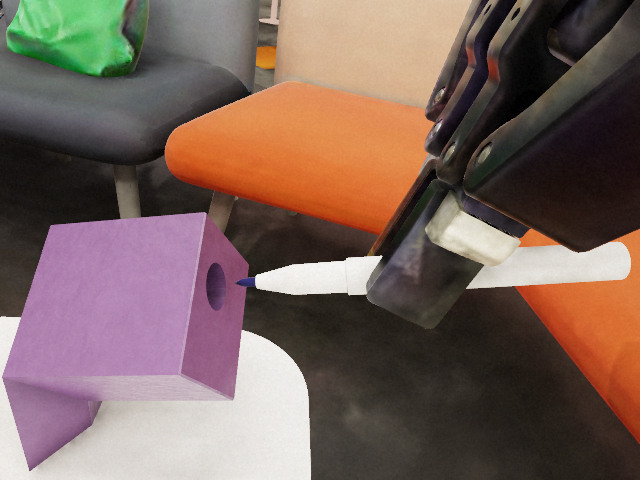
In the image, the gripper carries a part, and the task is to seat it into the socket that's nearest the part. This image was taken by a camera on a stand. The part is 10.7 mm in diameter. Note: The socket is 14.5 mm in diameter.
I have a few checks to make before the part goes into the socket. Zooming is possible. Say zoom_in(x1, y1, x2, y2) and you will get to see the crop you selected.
zoom_in(160, 190, 360, 390)
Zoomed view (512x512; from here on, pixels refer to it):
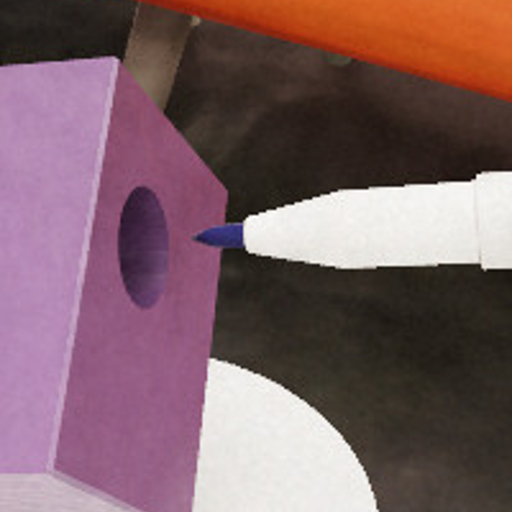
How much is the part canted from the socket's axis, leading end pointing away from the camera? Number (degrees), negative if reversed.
-6
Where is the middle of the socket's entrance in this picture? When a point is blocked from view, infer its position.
[144, 247]
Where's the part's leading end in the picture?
[188, 238]
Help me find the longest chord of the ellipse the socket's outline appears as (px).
123
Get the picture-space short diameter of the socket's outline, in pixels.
51
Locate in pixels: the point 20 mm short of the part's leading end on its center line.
[360, 228]
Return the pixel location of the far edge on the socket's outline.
[169, 245]
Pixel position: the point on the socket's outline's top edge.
[142, 185]
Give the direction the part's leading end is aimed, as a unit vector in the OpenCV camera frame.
[-0.99, 0.07, 0.10]
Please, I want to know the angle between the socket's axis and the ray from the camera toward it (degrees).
66
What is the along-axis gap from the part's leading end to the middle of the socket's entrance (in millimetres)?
7
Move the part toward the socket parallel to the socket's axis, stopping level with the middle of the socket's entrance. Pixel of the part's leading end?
[134, 241]
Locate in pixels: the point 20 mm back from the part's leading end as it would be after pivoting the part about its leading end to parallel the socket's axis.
[356, 229]
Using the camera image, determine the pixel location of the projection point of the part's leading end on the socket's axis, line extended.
[197, 244]
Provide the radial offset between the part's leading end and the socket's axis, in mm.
3
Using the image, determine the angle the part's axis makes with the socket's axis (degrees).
6
